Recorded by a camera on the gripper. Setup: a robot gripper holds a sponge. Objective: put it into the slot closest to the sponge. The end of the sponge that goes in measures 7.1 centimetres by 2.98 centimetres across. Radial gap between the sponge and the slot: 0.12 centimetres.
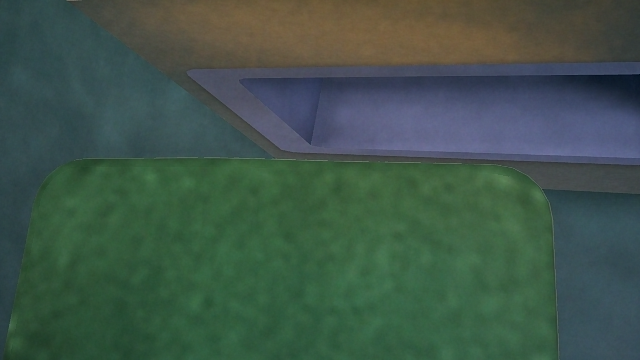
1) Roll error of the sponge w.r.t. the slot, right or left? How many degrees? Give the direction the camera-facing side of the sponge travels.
13.6° right
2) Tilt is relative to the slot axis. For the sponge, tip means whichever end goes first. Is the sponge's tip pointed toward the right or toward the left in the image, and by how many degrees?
Toward the left, 5.7°
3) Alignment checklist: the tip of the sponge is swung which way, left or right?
left
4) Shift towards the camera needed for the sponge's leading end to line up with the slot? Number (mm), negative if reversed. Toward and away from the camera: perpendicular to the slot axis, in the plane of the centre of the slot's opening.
-3.6
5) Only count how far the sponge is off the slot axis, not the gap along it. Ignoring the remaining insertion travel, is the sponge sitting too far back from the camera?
No.
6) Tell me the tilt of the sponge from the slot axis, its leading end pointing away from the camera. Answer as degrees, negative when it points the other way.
0.9
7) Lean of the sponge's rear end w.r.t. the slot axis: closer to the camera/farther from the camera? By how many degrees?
0.9° closer
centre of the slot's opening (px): [481, 119]
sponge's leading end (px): [302, 186]
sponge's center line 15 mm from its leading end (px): [293, 284]
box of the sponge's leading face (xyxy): [57, 150, 532, 217]
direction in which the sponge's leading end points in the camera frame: [0.08, -0.96, 0.28]
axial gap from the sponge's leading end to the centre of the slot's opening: 16.3 mm
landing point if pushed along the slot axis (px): [320, 87]
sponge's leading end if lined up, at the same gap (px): [468, 218]
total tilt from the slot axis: 5.7°
